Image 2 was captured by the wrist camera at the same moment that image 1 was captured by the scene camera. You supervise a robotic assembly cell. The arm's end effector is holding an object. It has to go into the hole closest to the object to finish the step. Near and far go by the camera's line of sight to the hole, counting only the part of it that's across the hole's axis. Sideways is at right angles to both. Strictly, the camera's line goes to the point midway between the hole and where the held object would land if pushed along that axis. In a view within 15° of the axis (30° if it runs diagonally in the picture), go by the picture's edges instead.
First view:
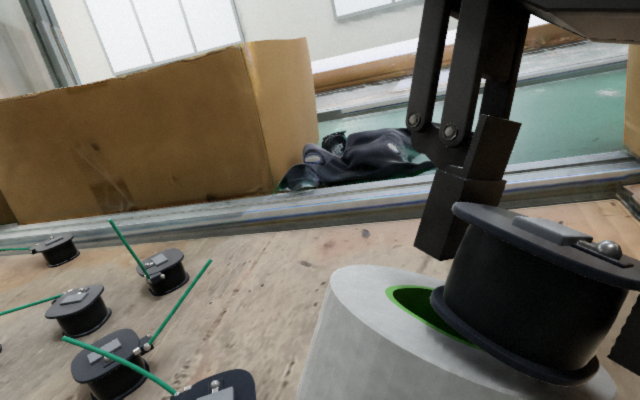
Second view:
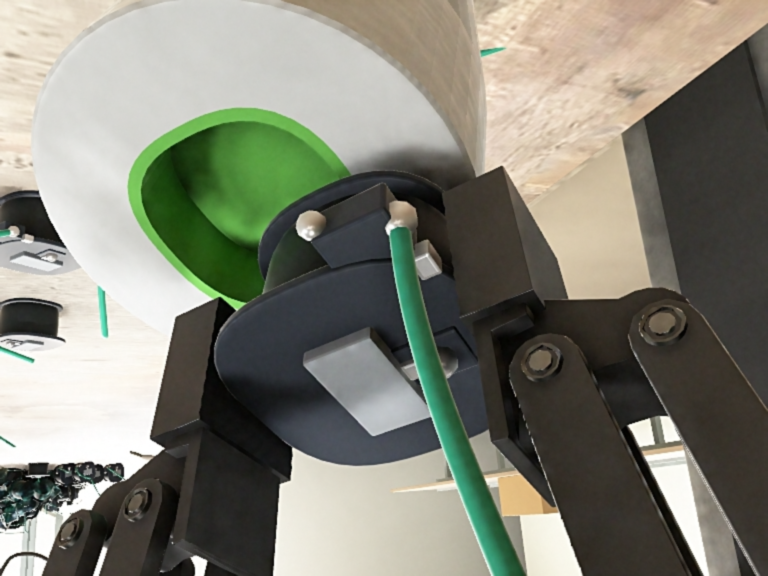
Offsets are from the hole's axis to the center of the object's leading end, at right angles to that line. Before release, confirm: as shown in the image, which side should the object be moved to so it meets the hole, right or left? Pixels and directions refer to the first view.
Left
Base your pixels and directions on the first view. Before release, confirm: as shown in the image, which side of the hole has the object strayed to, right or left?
Right
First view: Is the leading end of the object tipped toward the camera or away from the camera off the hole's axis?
away
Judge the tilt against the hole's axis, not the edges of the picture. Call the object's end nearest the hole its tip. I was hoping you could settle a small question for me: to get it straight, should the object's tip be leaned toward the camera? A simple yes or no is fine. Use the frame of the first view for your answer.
Yes
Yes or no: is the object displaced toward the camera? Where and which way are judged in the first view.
Yes
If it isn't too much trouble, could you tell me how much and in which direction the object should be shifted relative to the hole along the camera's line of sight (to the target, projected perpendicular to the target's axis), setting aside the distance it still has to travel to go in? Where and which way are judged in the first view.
16.3 mm away from the camera
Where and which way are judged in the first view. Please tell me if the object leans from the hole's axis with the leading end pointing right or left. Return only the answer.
left
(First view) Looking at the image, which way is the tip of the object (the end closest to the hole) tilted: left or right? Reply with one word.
left
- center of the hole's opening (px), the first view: [459, 315]
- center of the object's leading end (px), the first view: [507, 329]
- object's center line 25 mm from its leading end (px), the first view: [559, 219]
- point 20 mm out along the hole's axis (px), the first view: [483, 242]
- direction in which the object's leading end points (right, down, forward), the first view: [-0.29, 0.93, 0.23]
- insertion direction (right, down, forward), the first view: [-0.27, 0.96, 0.11]
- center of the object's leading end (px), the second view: [374, 265]
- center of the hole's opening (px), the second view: [254, 223]
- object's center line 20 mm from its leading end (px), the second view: [372, 369]
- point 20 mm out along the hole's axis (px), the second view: [215, 313]
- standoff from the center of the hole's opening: 5.8 mm
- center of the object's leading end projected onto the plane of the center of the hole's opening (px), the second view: [380, 241]
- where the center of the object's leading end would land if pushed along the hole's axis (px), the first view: [499, 354]
